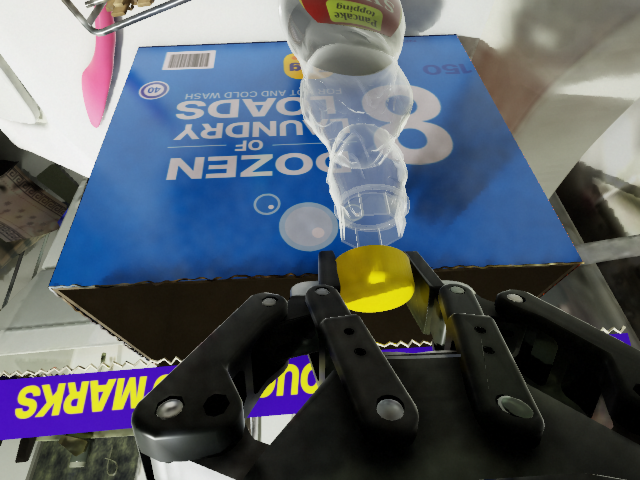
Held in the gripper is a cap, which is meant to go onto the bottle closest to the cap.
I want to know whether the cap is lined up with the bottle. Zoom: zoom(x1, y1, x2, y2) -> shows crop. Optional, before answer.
zoom(320, 180, 450, 310)
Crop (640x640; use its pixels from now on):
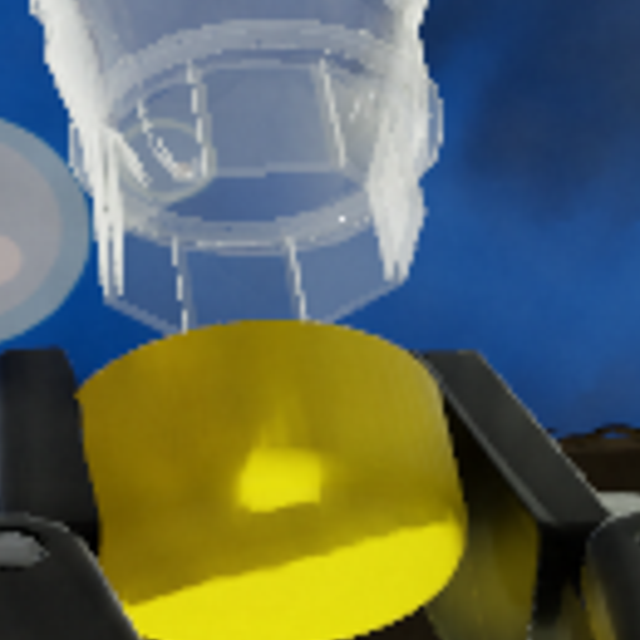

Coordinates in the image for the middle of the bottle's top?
(260, 259)

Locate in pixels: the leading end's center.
(248, 424)

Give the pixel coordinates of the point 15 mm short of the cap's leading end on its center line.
(269, 569)

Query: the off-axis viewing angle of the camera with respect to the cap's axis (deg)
58°

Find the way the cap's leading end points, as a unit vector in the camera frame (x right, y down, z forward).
[-0.04, -0.80, 0.60]

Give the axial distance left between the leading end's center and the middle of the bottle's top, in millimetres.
11.8 mm

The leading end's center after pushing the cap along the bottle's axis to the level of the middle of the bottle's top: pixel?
(231, 318)

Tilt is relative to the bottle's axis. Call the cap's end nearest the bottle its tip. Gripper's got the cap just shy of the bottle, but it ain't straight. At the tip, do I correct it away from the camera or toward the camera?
Toward

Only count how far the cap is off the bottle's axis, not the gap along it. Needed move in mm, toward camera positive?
9.3 mm

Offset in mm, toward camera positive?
-9.3 mm

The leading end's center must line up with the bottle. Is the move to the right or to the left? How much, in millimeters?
right, 3.5 mm

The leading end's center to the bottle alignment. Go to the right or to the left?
right

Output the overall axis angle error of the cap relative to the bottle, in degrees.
3°
